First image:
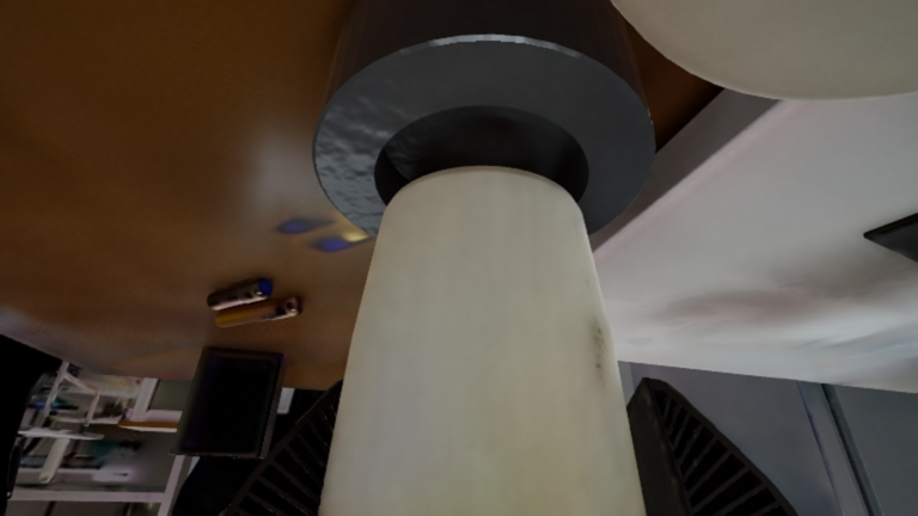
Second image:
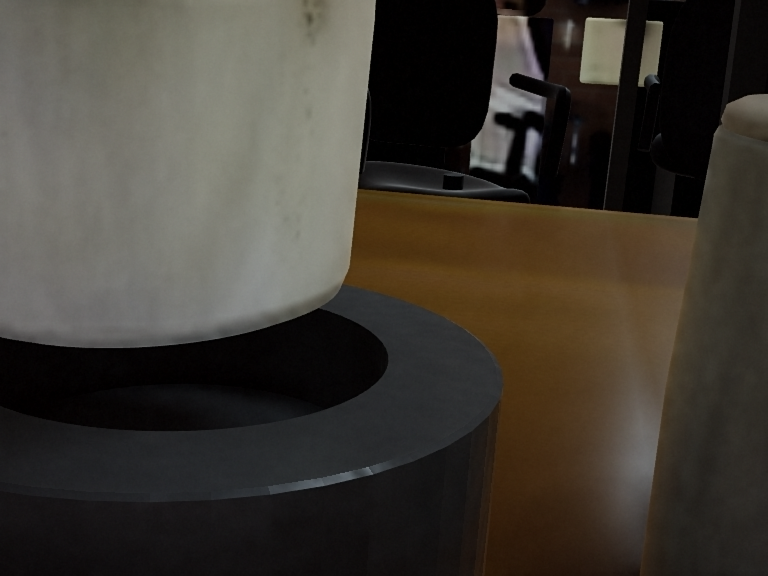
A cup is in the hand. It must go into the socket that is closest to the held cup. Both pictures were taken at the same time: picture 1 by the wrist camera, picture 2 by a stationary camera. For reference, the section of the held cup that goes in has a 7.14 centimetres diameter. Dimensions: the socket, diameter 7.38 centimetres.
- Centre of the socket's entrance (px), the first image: [480, 188]
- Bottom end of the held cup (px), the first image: [481, 219]
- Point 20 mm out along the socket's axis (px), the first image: [480, 237]
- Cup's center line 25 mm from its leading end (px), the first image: [481, 285]
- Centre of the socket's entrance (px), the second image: [179, 346]
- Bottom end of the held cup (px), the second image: [152, 293]
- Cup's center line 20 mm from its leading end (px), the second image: [145, 178]
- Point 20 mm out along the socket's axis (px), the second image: [180, 235]
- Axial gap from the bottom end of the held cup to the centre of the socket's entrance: 9.8 mm
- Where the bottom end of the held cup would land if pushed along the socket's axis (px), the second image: [152, 347]
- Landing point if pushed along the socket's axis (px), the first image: [481, 196]
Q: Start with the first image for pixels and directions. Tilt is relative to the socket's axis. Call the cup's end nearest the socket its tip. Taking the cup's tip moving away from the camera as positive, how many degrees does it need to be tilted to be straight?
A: 4°
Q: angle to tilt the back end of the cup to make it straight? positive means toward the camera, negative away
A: +4°
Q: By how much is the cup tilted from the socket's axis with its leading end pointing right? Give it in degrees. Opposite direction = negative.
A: 0
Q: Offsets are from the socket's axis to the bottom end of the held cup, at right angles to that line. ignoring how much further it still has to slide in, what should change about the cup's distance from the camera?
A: make it closer
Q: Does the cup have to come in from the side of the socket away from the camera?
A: Yes
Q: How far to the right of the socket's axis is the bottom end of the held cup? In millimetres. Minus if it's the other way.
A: 0.5
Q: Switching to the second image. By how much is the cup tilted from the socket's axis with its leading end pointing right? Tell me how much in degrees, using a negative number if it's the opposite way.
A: 4
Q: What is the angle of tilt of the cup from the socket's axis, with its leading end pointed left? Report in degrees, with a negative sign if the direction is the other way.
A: -4
